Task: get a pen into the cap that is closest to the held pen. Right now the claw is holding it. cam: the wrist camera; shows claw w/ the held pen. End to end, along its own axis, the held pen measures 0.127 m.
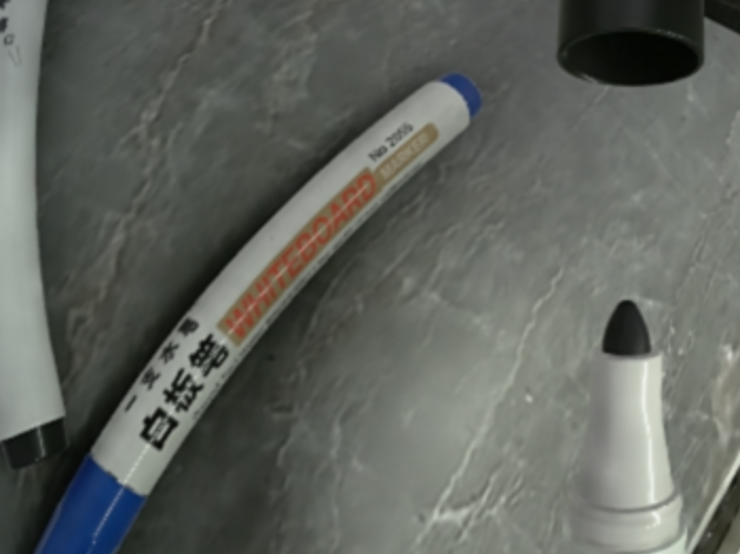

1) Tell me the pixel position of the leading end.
[626, 299]
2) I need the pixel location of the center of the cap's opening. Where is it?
[630, 60]
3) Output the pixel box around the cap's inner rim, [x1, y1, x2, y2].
[565, 33, 695, 84]
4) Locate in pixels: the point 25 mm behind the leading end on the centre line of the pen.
[624, 530]
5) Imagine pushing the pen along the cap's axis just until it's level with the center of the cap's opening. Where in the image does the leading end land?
[630, 60]
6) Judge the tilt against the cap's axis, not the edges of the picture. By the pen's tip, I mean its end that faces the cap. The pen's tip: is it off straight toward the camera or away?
Toward, by 12°.
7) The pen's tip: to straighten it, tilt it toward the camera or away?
Away, by 12°.
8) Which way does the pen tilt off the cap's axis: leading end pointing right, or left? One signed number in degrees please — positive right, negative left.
0
